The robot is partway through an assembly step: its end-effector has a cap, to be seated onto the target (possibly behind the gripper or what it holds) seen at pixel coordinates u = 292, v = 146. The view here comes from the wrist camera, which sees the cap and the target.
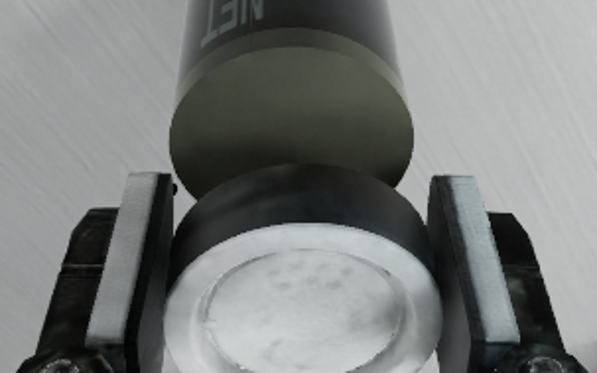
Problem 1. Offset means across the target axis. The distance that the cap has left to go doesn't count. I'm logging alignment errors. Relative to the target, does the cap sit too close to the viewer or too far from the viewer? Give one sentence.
It sits too far from the viewer.
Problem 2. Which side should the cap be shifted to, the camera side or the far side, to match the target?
The camera side, 8.5 mm.
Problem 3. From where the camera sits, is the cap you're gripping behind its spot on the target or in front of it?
Behind
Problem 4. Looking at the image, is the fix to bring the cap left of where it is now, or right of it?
The fix is to bring it left.
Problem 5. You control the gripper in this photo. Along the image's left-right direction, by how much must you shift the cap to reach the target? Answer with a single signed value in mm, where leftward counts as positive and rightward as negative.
+1.1 mm
